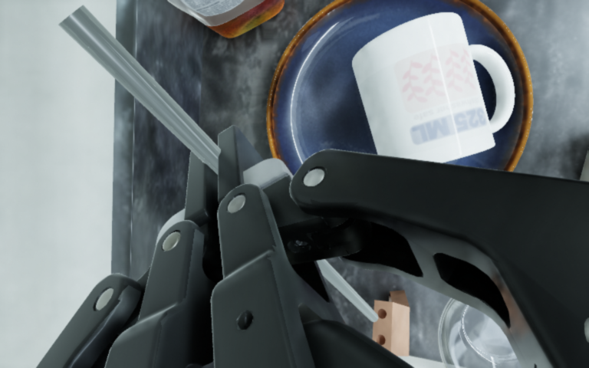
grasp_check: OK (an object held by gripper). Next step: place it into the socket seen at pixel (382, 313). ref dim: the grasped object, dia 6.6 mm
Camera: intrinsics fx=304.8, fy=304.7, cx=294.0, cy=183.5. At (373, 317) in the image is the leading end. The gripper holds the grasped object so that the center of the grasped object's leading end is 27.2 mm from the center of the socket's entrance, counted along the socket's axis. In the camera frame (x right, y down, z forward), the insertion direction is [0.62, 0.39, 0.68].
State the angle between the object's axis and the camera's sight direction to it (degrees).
21
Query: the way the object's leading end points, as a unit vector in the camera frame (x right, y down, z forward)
[0.46, 0.58, 0.68]
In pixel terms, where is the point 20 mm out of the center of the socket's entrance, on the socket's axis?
(370, 311)
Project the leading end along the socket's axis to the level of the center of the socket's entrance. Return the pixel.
(389, 320)
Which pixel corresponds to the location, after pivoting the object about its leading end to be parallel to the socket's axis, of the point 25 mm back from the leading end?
(356, 313)
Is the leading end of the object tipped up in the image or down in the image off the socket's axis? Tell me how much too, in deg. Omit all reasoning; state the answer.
12 degrees down
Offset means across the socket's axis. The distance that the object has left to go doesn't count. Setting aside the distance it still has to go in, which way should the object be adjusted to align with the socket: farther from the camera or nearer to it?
Farther
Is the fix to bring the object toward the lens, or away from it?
Away from the lens, 6.3 mm.
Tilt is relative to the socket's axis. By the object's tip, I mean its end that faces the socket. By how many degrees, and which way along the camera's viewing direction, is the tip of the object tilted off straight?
8° away from the camera
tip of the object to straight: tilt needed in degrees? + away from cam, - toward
-8°
